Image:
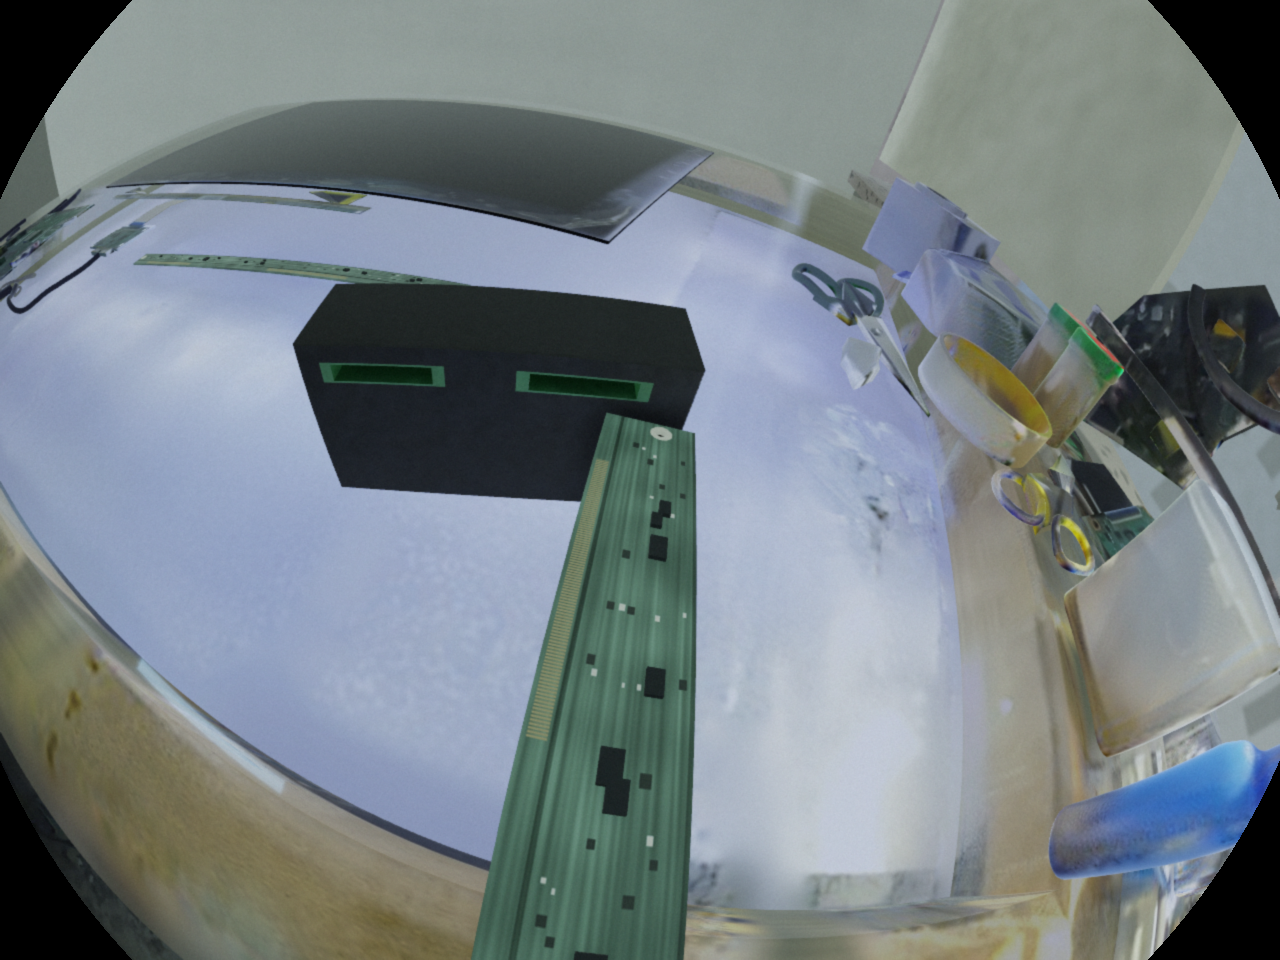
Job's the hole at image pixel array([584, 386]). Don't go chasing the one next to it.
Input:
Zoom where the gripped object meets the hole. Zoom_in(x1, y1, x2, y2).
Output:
zoom_in(360, 230, 870, 740)
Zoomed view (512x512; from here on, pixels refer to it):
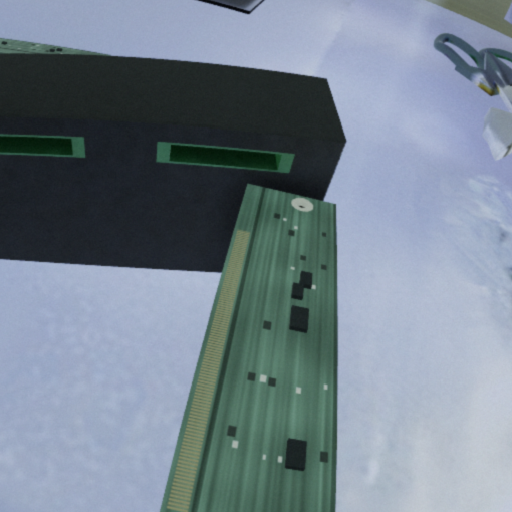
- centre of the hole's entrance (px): (225, 157)
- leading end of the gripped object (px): (291, 195)
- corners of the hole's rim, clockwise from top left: (170, 144), (281, 154), (277, 170), (168, 160)
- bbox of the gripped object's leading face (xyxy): [246, 183, 336, 207]
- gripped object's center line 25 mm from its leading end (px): (281, 269)
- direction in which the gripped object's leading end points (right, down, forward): [0.08, -0.60, 0.80]
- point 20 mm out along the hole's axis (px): (227, 230)
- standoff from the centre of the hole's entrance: 4 mm
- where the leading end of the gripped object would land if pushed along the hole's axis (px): (289, 183)

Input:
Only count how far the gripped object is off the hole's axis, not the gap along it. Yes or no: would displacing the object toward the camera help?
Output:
Yes

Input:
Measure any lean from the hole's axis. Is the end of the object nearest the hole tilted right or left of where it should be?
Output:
right

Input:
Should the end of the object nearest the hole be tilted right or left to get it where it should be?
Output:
left

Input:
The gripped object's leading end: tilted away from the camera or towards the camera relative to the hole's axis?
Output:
away

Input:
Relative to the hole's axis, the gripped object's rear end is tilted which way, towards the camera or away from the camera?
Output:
towards
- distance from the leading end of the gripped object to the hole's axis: 16 mm
